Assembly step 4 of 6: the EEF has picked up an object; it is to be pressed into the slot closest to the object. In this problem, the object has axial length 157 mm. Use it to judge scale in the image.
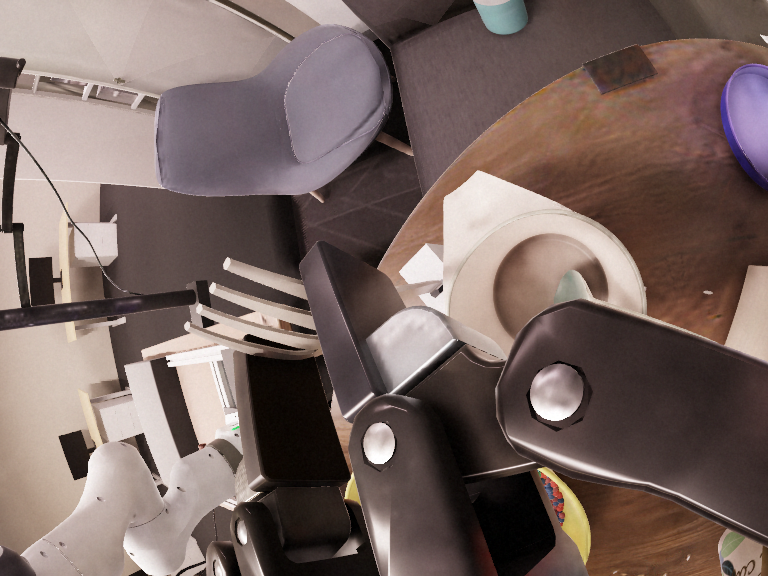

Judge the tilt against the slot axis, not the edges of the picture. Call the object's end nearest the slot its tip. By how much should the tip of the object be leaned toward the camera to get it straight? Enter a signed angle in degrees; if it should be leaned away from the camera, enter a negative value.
8°
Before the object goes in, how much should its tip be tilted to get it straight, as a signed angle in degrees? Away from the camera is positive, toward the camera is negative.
-8°
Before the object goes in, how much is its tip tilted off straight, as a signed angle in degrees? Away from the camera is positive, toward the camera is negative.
+8°
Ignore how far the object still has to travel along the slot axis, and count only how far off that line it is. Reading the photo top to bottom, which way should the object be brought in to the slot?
Toward the bottom
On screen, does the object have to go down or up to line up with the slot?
Down
